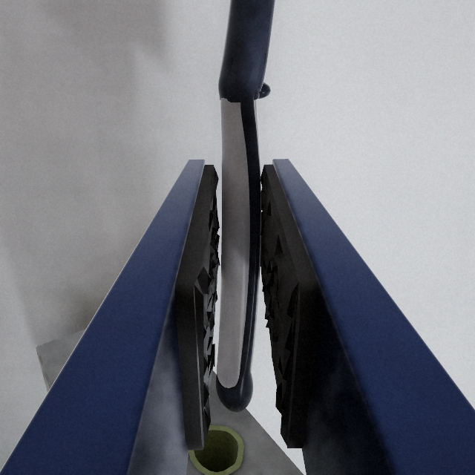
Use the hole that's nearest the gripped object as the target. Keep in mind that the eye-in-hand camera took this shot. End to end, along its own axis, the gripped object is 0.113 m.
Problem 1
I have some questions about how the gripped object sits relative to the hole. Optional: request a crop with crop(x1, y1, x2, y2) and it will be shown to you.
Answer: crop(90, 215, 350, 475)
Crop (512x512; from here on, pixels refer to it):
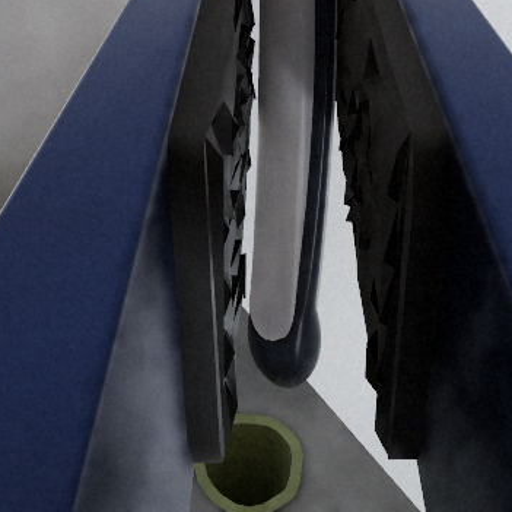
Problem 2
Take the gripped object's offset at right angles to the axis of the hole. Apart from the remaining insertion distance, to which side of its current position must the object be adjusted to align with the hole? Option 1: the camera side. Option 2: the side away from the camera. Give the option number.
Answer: 1
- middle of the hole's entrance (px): [248, 461]
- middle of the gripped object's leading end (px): [283, 365]
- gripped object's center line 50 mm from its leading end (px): [290, 50]
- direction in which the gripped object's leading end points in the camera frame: [-0.02, 0.90, 0.44]
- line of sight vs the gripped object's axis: 41°
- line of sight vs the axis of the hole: 36°
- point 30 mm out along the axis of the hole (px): [246, 295]
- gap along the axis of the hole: 10 mm
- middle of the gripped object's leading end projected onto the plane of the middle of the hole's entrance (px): [282, 413]
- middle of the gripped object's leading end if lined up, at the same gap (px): [247, 412]
